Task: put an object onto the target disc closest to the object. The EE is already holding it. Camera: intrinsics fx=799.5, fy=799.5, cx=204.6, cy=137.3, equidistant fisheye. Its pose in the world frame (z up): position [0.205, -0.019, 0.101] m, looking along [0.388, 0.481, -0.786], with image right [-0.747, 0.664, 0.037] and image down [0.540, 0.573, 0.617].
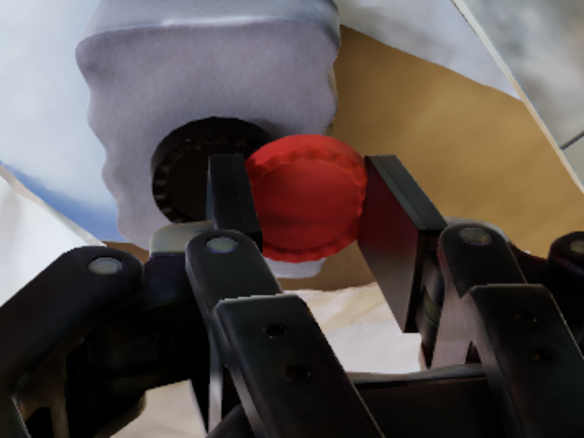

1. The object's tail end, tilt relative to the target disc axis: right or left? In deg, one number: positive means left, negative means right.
-2
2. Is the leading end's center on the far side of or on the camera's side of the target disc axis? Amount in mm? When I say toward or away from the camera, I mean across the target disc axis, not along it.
camera's side, 0.5 mm
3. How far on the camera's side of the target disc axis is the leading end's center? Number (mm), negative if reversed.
+0.5
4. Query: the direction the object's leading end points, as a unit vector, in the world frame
[0.07, 0.05, -1.00]
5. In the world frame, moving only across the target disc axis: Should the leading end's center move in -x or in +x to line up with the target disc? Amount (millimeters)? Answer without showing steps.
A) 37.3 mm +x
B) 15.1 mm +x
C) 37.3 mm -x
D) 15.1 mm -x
B
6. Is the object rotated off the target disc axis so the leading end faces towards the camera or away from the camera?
away
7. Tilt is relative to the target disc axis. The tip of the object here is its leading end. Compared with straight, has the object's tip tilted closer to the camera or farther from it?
Farther from the camera.
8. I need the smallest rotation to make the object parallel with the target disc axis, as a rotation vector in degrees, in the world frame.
[-3, 4, 0]
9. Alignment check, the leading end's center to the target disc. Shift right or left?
left
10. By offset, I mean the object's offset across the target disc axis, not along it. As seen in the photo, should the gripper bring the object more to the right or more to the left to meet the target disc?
It should bring it more to the left.
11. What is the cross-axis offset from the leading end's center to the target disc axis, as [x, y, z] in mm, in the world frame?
[15.1, -9.3, 0.0]
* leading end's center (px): x=302, y=192
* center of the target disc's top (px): x=221, y=189
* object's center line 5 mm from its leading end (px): x=305, y=206
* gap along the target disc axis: 5.2 mm
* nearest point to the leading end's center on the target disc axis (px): x=222, y=204
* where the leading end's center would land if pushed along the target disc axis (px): x=299, y=176
